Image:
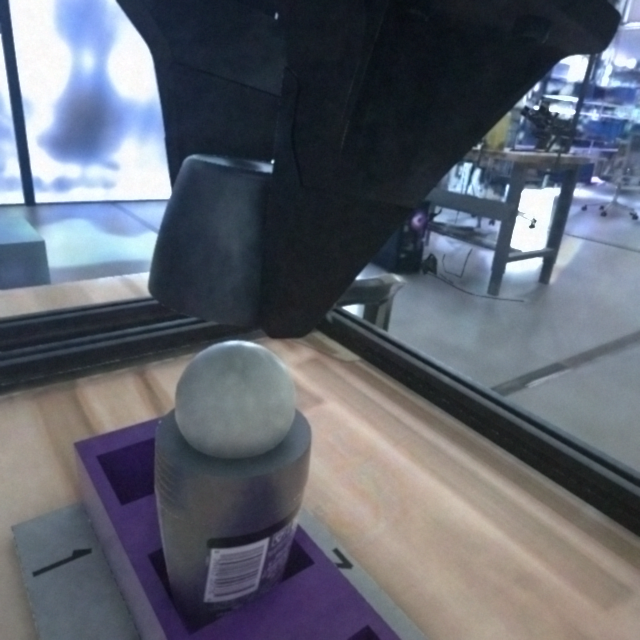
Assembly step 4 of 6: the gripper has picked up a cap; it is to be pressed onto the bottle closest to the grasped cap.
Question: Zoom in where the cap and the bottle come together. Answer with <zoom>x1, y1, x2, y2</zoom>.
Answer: <zoom>110, 140, 390, 420</zoom>
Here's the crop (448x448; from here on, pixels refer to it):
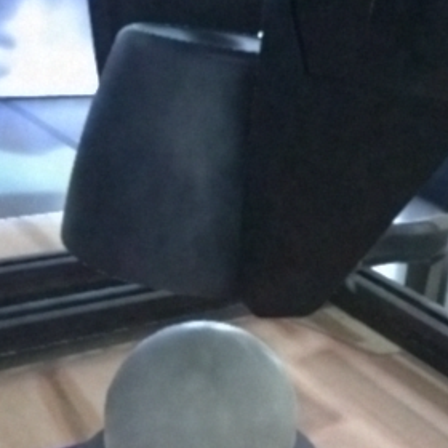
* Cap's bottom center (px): (211, 244)
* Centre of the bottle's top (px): (203, 331)
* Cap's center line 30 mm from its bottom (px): (232, 48)
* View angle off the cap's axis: 71°
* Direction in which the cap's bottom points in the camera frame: [-0.16, 0.92, 0.35]
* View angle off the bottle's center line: 64°
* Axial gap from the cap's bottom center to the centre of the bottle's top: 17 mm
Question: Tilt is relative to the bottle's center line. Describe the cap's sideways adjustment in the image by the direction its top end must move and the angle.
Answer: Left, 5°
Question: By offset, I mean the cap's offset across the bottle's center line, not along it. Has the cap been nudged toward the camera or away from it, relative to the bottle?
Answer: Toward it
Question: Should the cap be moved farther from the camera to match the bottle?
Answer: Yes
